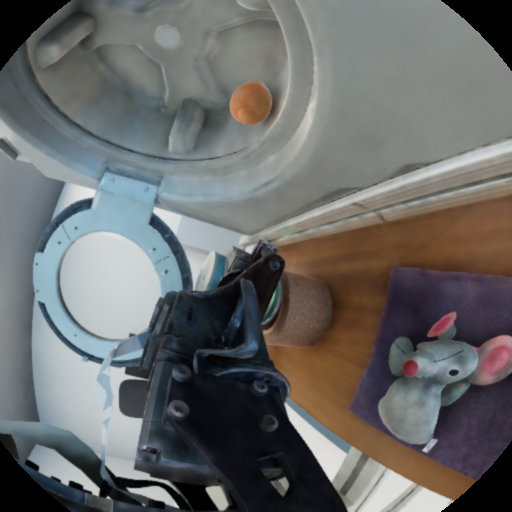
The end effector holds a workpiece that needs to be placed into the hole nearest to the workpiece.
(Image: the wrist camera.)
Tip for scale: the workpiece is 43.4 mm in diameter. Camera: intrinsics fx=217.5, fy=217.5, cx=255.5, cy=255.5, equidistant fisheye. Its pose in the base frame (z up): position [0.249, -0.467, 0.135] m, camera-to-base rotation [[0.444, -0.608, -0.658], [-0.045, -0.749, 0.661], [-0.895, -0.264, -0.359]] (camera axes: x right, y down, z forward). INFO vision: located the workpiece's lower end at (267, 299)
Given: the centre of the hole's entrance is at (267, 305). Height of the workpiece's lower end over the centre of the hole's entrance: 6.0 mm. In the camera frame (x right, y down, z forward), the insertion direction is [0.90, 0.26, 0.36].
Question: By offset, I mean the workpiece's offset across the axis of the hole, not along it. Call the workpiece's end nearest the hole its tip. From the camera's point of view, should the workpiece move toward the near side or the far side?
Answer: Toward the far side.

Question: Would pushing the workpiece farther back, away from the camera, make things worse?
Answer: No

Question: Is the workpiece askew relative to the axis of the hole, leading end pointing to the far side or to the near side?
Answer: far side

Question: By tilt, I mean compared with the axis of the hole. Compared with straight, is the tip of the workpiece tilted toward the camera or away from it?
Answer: The tip is tilted 3° away from the camera.

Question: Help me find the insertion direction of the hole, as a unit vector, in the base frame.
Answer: [0.00, 0.00, -1.00]

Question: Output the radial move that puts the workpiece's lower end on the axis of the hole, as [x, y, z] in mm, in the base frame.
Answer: [-9.7, 0.5, 0.0]

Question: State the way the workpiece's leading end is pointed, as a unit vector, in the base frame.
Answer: [-0.10, -0.05, -0.99]

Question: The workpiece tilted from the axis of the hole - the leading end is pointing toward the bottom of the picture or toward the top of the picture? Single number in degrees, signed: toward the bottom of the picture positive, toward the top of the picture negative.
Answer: 5

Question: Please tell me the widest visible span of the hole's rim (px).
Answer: 50 px

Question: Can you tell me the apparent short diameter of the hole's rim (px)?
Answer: 23 px

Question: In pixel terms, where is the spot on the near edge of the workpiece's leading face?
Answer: (281, 302)

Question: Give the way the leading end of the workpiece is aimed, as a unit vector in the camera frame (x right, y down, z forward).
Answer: [0.85, 0.36, 0.39]

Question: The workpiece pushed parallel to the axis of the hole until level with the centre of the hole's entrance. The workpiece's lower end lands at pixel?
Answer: (273, 301)

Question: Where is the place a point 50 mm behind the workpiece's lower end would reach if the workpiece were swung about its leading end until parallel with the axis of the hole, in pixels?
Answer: (209, 286)
